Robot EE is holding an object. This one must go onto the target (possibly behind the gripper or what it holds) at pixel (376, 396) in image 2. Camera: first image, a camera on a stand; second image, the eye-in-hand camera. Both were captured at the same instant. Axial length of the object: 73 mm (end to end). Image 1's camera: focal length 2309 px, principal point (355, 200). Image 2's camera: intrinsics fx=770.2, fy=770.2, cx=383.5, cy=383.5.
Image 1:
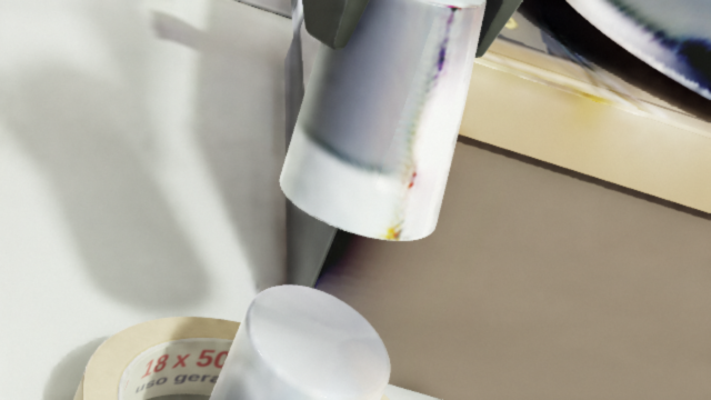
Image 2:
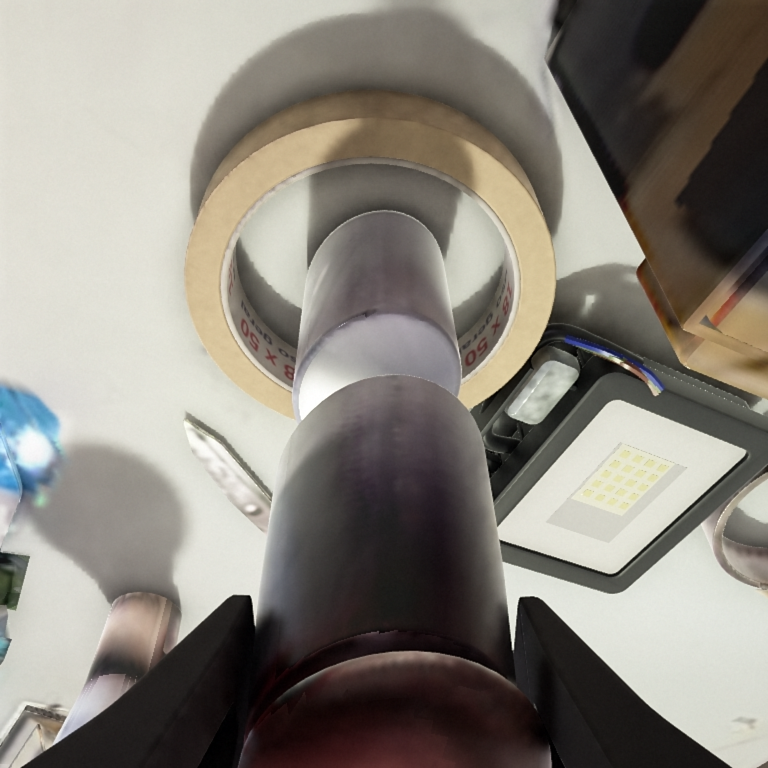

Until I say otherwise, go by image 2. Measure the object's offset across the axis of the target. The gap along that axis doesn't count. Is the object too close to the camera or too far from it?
Too close
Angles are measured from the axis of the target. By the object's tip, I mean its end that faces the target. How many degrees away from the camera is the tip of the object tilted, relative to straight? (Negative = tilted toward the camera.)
13°
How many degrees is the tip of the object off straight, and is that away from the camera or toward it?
13°, away from the camera
